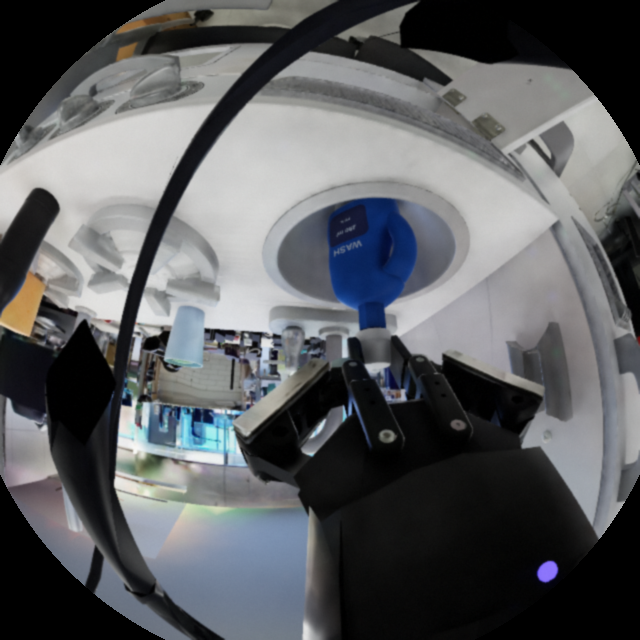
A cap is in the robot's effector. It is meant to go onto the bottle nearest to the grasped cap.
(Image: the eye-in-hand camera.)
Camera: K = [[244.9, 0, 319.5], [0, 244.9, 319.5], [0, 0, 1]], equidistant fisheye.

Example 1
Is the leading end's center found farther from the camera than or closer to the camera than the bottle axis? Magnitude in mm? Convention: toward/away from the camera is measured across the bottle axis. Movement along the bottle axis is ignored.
Can't tell exactly from this view: somewhere between 8 mm closer and 2 mm farther. A closer look or another angle would help.

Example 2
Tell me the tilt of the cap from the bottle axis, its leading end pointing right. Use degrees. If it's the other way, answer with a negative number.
-0.7

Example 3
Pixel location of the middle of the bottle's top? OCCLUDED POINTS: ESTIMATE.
[373, 330]

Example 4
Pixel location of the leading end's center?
[372, 334]

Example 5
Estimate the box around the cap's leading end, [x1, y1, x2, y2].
[354, 327, 390, 340]

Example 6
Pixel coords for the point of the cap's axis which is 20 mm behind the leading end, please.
[375, 362]

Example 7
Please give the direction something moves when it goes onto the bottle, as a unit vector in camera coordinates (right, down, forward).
[0.00, -0.93, 0.36]

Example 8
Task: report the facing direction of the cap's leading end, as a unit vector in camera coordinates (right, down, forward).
[-0.01, -0.92, 0.40]

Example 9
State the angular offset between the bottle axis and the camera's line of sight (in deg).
71.7°

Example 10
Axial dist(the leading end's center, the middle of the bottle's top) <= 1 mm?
no

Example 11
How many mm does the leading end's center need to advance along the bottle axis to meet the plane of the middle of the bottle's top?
3 mm

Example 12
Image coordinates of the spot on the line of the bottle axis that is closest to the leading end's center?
[373, 335]

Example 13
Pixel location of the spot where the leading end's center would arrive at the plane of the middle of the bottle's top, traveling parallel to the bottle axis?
[372, 329]

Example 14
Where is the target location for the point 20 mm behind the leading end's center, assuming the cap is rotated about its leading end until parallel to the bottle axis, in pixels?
[374, 362]
